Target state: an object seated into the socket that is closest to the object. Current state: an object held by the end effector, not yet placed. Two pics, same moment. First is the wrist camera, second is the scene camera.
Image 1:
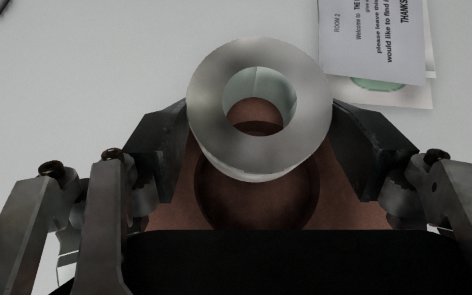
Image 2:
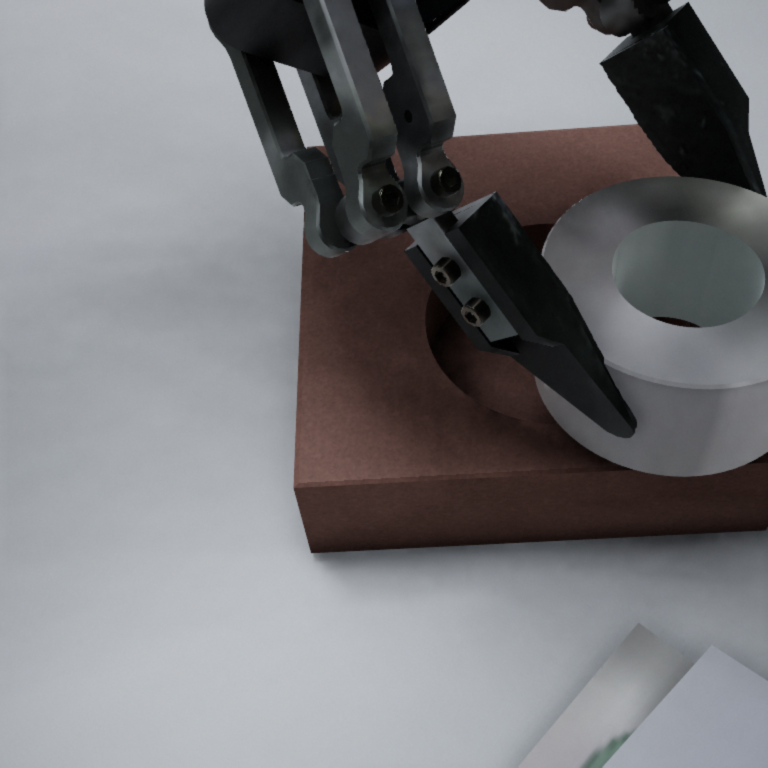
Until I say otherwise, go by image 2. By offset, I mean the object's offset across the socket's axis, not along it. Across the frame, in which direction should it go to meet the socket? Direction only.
left

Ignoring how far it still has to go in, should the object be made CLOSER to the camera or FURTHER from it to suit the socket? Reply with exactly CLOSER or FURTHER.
FURTHER
